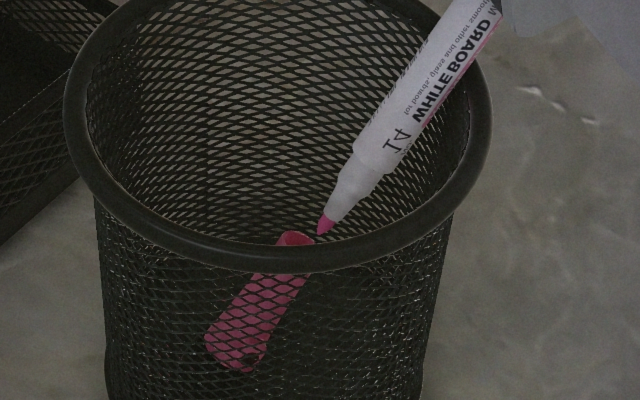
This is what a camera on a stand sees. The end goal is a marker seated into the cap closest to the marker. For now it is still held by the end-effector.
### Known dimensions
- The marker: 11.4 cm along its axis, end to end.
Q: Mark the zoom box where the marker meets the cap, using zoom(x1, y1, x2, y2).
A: zoom(240, 160, 390, 310)
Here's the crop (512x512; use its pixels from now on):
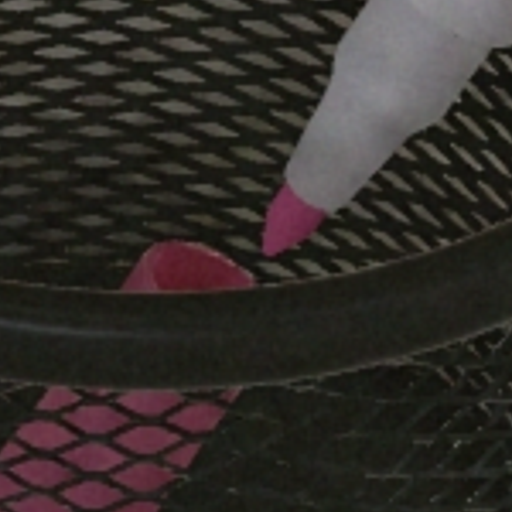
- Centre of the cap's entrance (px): (211, 295)
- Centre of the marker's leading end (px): (267, 252)
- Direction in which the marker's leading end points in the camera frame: [-0.50, 0.72, 0.48]
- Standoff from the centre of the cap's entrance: 5 mm
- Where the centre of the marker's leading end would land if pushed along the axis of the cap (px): (231, 302)
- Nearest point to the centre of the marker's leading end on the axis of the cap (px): (247, 244)
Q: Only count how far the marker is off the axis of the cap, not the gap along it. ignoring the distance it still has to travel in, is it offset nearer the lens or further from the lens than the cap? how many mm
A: further from the lens, 1 mm
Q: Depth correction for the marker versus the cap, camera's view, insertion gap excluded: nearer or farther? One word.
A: nearer
